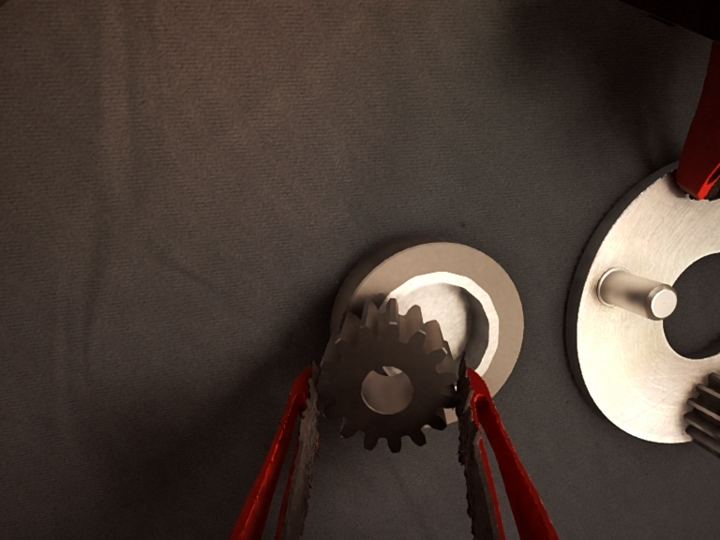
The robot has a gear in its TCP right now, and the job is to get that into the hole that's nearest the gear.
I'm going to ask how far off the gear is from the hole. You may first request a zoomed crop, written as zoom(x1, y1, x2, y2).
zoom(240, 120, 660, 540)
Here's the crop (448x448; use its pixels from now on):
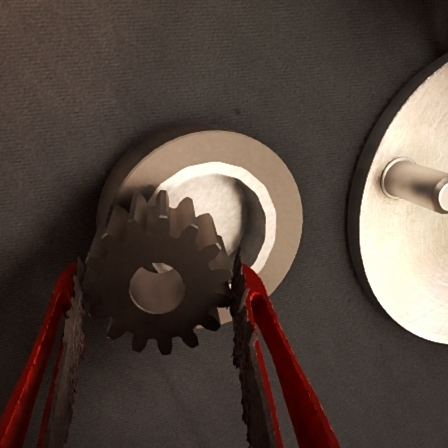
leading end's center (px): (158, 251)
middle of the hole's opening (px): (208, 234)
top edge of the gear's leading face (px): (158, 189)
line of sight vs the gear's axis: 23°
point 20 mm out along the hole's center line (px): (232, 257)
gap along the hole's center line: 7 mm
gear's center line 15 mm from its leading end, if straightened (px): (171, 271)
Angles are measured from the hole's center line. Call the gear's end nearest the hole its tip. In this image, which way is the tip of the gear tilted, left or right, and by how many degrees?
Right, 16 degrees
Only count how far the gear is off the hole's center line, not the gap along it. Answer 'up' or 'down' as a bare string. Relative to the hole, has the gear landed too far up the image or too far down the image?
down
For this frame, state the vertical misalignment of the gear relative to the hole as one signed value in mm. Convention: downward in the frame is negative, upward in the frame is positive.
-2 mm
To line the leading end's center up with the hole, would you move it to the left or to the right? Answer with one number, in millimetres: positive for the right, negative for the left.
20
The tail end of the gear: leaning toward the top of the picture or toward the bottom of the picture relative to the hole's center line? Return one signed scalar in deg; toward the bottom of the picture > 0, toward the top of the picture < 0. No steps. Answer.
0
